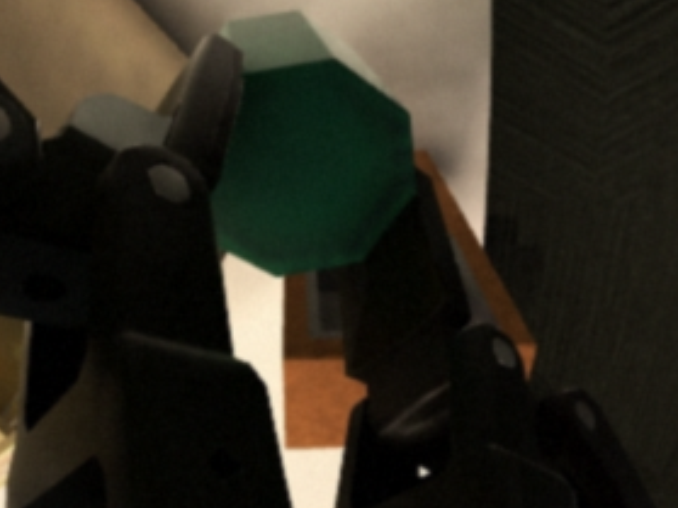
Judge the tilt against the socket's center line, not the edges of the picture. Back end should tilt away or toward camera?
away

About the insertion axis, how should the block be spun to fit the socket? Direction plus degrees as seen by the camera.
CW 7°

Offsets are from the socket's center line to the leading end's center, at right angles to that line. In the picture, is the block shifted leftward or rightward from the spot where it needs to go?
It's shifted leftward.

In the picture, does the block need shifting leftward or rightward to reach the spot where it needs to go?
It needs shifting rightward.

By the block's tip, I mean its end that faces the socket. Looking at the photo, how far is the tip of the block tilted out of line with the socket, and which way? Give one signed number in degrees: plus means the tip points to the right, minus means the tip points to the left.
7°

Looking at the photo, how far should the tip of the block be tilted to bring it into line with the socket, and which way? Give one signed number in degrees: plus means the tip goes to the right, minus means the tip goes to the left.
-7°

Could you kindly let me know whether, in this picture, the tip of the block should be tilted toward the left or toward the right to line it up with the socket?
The tip should be tilted toward the left.

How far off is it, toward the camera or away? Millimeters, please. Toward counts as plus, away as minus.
+21.5 mm
